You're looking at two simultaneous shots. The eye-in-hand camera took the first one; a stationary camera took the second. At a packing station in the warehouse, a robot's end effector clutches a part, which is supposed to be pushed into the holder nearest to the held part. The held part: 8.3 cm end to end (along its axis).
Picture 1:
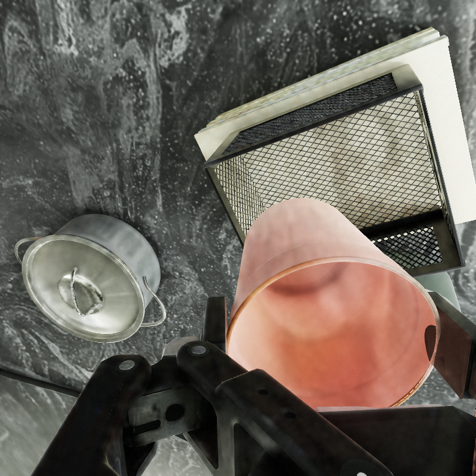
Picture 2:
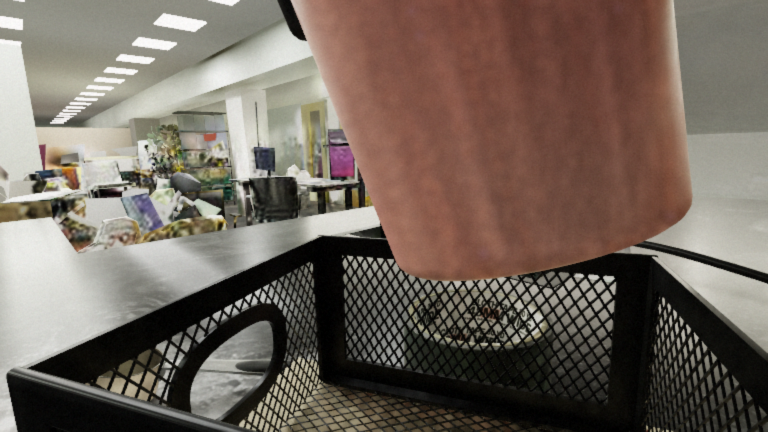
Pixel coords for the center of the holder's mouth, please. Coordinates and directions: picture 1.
[332, 215]
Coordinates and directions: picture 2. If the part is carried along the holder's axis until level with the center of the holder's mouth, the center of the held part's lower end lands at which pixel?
[525, 295]
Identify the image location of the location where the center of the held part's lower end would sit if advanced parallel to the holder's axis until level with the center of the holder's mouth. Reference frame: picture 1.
[300, 235]
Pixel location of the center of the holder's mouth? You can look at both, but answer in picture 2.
[430, 296]
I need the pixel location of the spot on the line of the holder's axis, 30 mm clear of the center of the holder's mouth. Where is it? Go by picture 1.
[328, 245]
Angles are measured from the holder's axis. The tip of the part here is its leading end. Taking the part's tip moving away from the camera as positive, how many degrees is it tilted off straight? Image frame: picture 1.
7°
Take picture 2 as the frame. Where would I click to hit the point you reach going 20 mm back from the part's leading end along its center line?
[503, 147]
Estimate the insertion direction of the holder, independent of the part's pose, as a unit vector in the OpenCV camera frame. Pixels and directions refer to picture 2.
[0.02, 0.98, 0.18]
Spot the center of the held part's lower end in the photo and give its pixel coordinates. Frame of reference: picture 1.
[297, 247]
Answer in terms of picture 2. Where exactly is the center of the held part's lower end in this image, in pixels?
[527, 238]
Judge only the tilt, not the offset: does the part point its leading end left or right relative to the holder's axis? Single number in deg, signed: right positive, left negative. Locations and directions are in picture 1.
-15
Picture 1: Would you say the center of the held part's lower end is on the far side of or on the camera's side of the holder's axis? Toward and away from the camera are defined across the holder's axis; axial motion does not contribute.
far side
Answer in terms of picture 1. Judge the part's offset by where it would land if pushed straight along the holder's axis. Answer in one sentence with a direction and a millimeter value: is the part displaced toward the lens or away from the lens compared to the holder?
It is displaced 14.9 mm away from the lens.
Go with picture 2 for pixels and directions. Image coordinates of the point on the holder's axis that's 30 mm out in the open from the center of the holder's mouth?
[430, 159]
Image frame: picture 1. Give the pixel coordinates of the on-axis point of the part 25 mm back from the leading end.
[305, 271]
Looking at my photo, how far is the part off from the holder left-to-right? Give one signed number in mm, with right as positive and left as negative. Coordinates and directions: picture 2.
+20.3 mm
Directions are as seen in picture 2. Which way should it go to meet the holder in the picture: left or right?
Left
